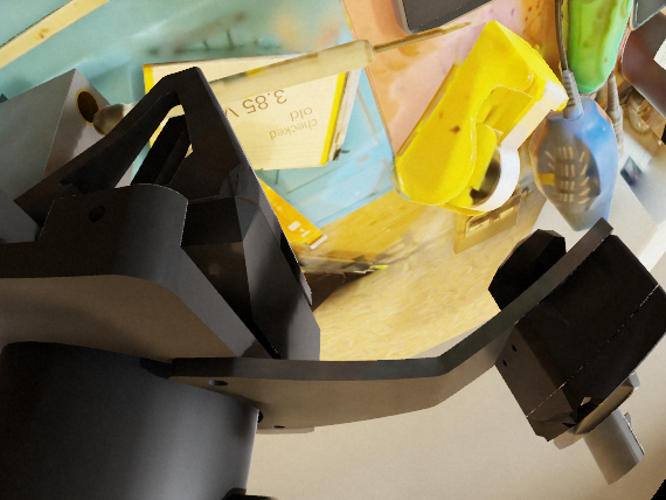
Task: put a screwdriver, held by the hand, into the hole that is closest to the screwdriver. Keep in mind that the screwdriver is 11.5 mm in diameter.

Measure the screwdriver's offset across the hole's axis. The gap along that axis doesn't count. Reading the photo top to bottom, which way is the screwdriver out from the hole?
Toward the bottom

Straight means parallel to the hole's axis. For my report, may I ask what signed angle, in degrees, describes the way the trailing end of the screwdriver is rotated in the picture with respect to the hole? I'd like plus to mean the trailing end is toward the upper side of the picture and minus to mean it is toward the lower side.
-3.9°

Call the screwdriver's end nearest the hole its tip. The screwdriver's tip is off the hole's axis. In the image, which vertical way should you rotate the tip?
Down

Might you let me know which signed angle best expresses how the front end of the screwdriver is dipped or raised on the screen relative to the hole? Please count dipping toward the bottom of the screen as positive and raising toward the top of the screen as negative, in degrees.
-3.9°

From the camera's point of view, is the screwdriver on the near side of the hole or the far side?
The far side.

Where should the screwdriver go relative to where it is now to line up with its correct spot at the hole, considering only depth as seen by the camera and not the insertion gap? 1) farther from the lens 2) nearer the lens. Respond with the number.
2

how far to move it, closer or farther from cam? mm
closer, 2.4 mm
